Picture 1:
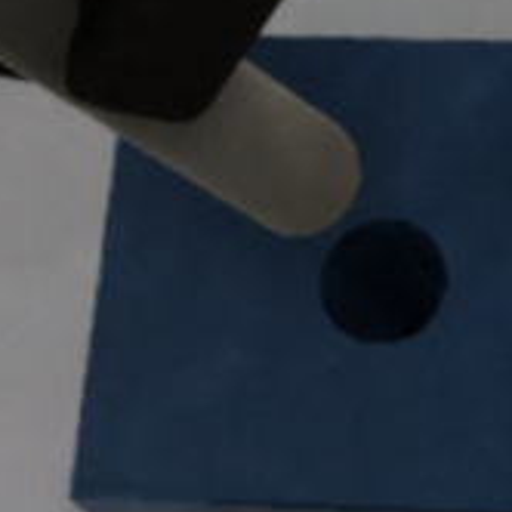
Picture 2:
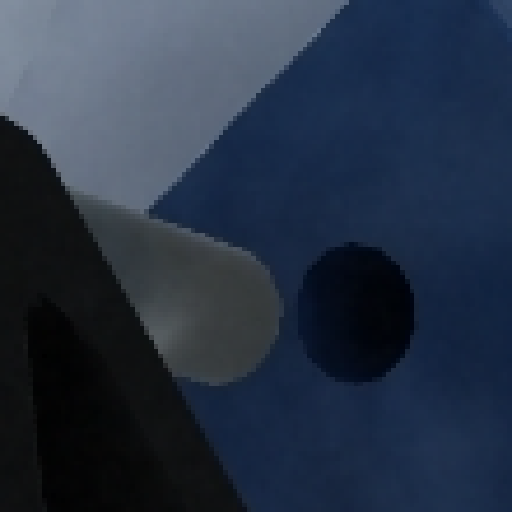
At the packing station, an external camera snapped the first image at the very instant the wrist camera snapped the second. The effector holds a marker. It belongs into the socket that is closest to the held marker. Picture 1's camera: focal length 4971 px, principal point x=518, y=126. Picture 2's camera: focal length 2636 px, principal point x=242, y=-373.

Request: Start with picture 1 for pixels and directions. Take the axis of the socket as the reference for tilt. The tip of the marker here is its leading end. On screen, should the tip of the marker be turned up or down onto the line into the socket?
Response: down

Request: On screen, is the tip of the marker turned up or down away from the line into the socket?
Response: up

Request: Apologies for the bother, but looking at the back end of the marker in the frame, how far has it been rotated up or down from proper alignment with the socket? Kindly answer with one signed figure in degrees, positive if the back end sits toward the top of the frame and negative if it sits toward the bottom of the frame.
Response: -4°

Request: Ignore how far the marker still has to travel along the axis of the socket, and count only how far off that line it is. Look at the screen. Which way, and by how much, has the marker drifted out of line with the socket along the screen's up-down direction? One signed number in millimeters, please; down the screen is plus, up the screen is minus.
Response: -1.3 mm

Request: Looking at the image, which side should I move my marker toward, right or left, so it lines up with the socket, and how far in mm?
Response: Right, 0.8 mm

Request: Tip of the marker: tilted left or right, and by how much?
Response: Right by 7°

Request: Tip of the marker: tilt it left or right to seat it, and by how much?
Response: Left by 7°

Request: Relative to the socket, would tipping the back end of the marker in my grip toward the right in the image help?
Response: Yes
